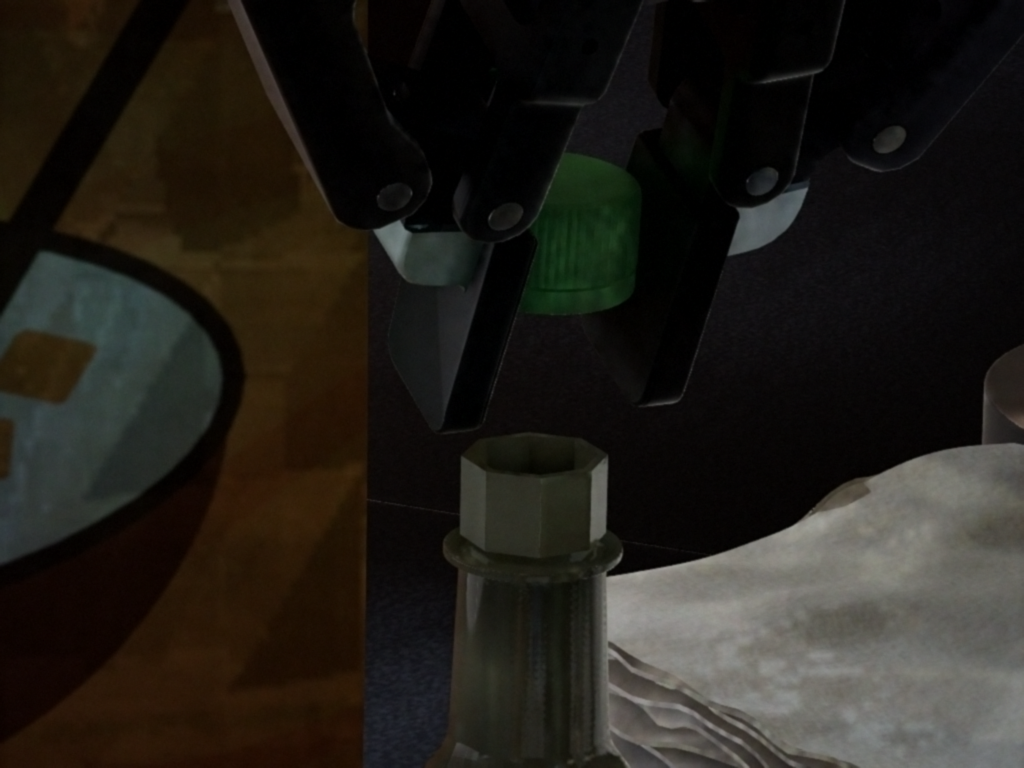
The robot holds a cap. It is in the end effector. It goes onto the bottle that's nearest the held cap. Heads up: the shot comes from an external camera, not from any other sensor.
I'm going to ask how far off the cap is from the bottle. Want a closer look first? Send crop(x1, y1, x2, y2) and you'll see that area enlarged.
crop(350, 130, 790, 570)
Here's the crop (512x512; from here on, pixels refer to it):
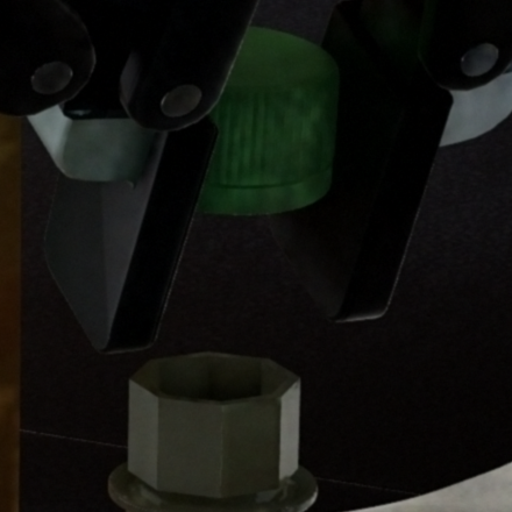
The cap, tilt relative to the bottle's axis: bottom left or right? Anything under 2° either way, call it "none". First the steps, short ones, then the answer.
Bottom at [224, 176]
10 mm back along its center line: [230, 99]
If it were straight, that would be at [226, 97]
The difference has a component of 3.8 px right
At about 8.2 px/mm, that's 3.8 / 8.2 = 0.5 mm
Its tail end leans asin(0.5 / 10) = 3° that way, so its bottom points left
=> left
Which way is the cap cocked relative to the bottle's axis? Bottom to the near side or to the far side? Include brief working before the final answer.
If it were straight, the cap would be seen about 75° from end-on
It's seen about 69° from end-on
Its tail end leans 75 - 69 = 6° to the near side, so its bottom points to the far side
=> far side
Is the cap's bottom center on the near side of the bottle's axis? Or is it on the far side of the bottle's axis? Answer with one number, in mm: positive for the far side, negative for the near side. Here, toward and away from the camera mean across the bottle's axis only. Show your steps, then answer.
Bottom at [224, 176], bottle at [214, 378]
Gap along the axis ≈ 25.8 mm
Pushed straight on, it lands at [220, 376]
Its miss has a component of 1.6 px to the far side
Scale that way ≈ 2.51 px/mm
Offset = 1.6 / 2.51 = 0.6 mm
=> 0.6
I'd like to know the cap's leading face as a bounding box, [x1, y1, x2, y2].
[118, 139, 330, 215]
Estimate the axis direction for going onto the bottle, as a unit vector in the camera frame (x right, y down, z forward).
[-0.02, 0.96, 0.29]
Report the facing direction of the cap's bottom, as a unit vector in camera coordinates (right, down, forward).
[-0.06, 0.92, 0.38]
